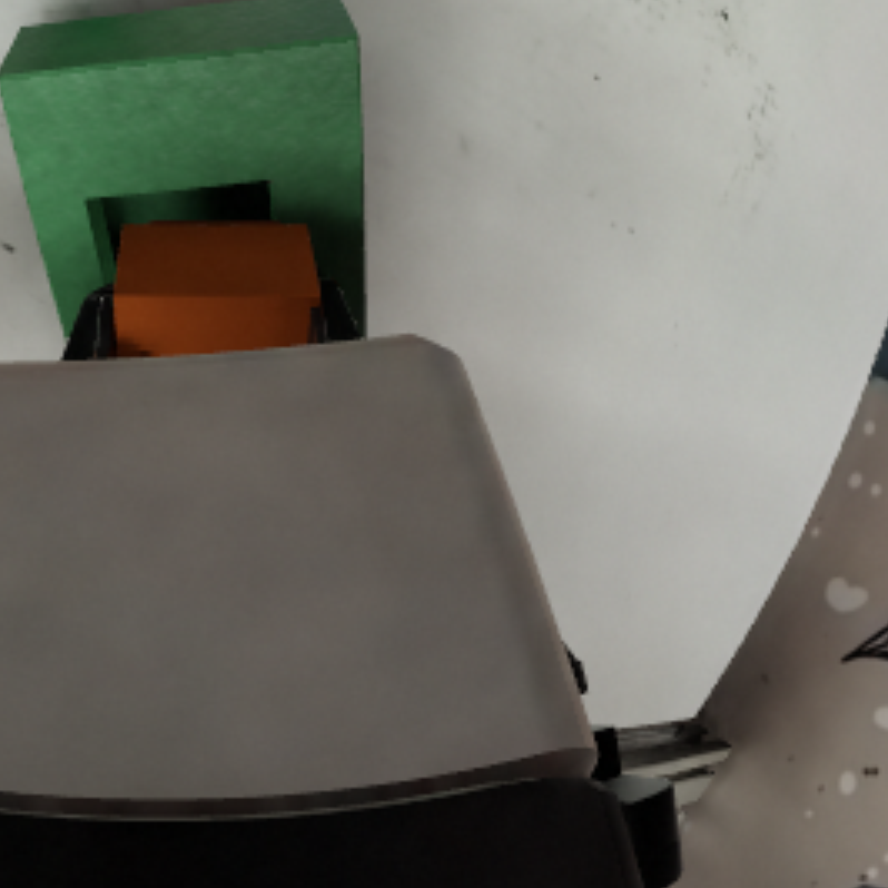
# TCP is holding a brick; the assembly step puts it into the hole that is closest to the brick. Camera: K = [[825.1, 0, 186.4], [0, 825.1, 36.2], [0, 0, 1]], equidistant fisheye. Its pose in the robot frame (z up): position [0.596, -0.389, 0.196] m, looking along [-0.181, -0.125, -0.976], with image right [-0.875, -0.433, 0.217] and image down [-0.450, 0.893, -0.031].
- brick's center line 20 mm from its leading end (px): (214, 351)
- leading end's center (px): (213, 276)
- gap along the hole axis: 3.6 mm
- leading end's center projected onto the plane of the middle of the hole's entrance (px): (212, 265)

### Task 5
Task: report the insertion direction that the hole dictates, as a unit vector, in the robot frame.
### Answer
[0.00, -0.45, -0.89]
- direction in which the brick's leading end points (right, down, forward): [0.01, -0.39, 0.92]

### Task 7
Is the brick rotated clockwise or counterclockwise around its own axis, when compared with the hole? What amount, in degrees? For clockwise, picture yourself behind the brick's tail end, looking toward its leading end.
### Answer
clockwise, 7°

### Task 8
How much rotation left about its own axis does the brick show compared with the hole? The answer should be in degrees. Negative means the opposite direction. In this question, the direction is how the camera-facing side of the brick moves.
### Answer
-7

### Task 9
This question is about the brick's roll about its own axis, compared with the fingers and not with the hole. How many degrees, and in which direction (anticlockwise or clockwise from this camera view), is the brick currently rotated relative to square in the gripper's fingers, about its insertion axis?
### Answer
5°, clockwise

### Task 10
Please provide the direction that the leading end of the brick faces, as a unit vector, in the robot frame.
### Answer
[0.00, -0.46, -0.89]

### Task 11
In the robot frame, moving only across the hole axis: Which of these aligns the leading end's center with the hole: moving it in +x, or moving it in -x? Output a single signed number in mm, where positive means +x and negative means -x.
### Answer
4.1

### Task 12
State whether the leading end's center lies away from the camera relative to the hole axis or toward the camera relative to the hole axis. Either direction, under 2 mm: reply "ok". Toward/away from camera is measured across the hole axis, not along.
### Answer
ok

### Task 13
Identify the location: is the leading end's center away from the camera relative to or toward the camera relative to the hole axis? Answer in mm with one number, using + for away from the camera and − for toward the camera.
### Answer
0.4
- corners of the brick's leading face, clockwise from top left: (139, 218), (289, 218), (280, 327), (143, 327)

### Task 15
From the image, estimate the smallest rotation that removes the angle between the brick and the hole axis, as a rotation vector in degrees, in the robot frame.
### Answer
[1, 0, 0]
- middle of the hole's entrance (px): (188, 263)
